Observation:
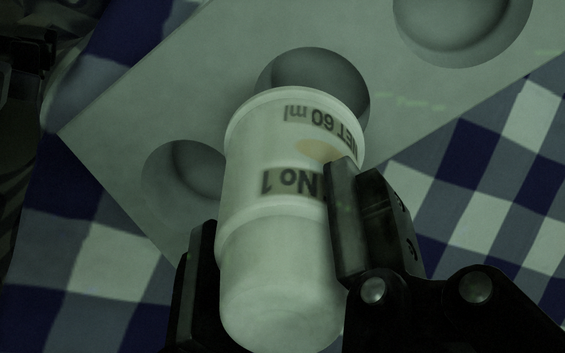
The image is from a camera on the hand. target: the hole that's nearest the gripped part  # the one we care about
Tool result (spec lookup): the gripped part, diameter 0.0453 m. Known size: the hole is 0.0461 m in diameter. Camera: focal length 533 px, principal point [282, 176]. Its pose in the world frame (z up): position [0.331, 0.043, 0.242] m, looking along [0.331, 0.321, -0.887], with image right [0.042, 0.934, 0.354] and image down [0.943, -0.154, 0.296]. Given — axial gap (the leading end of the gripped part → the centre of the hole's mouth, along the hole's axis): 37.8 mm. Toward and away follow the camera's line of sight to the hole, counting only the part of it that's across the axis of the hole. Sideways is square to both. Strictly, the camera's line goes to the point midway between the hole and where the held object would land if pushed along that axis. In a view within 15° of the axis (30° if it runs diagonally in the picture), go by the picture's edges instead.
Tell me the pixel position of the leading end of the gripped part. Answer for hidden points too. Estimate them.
[294, 146]

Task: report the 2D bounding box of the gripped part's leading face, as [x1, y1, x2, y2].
[225, 84, 364, 199]

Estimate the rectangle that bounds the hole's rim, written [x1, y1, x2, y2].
[252, 47, 370, 161]

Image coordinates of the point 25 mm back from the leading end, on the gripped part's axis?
[290, 195]

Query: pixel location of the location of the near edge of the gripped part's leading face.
[324, 90]

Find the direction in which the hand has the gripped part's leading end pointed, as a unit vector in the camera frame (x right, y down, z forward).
[0.06, -0.61, 0.79]

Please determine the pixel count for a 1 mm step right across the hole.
2.6

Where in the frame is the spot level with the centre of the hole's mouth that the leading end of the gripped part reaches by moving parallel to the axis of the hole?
[309, 113]

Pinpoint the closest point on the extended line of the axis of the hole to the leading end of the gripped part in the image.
[294, 138]

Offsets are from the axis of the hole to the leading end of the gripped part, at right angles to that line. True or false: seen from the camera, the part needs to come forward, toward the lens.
True

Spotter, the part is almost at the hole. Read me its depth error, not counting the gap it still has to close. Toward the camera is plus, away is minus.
-2.5 mm

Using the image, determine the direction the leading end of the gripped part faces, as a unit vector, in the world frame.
[-0.31, 0.40, -0.86]

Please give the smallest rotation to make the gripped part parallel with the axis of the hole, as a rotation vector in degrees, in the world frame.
[6, -12, -8]

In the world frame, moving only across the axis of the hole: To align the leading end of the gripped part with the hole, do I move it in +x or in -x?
-x

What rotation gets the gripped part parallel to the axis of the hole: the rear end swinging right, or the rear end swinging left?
Left

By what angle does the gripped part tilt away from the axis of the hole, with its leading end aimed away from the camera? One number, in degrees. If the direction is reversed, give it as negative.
-10.4

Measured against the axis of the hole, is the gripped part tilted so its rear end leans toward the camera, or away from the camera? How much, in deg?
Away, 10.4°
